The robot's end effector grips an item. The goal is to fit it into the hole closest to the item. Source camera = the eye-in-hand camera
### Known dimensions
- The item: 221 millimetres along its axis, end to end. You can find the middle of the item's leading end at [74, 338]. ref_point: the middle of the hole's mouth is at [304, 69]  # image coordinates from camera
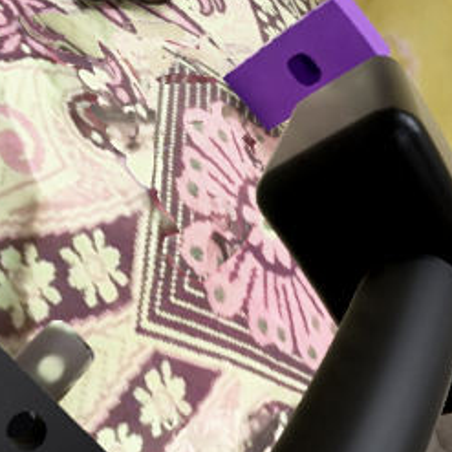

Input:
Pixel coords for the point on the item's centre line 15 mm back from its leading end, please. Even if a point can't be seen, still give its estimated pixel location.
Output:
[43, 372]
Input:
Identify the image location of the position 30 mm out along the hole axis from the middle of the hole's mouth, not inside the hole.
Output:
[291, 86]
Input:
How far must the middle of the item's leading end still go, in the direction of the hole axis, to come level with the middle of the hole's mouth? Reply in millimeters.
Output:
Can't tell exactly from this far: about 208 to 241 mm. A closer look would help.
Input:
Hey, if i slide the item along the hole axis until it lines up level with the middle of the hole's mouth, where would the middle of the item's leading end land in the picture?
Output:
[285, 79]
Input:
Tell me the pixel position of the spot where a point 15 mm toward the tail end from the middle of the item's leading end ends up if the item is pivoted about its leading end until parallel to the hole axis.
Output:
[47, 373]
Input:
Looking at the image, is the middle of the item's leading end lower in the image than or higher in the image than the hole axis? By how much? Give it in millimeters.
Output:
Lower, 12.3 mm
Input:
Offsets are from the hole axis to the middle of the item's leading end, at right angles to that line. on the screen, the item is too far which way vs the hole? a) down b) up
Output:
a
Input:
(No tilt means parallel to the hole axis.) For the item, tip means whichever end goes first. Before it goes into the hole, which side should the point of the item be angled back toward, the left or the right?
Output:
It should be angled back toward the left.
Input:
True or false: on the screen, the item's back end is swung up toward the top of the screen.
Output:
False
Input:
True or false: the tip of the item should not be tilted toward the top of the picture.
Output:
True
